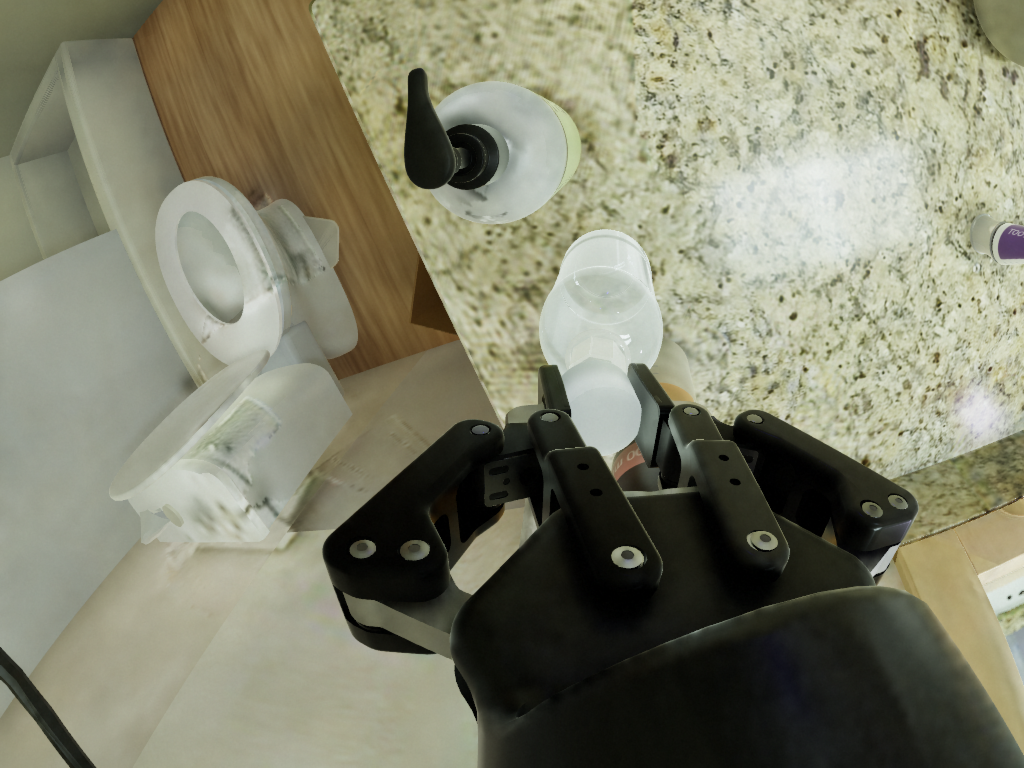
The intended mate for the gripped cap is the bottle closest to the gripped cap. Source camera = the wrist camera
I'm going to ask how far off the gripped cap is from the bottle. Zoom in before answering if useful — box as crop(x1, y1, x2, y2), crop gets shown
crop(490, 300, 640, 450)
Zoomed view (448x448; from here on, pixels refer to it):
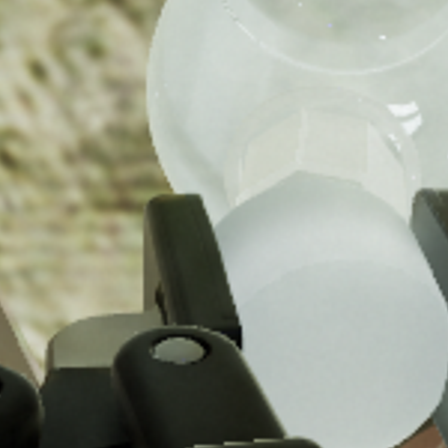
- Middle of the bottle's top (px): (315, 240)
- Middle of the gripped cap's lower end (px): (306, 286)
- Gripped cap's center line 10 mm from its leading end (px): (321, 330)
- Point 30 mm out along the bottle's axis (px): (300, 371)
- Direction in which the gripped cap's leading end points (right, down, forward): [-0.03, -0.48, 0.88]
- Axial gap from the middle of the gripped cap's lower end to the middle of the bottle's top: 14.5 mm
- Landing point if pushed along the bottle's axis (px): (312, 228)
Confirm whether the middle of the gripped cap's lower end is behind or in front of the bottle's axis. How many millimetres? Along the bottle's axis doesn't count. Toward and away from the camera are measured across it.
In front, 1.7 mm
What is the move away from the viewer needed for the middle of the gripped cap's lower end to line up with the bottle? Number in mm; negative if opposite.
+1.7
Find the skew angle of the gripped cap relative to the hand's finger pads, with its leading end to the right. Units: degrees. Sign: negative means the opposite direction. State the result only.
0
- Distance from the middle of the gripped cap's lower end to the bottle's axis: 1.8 mm
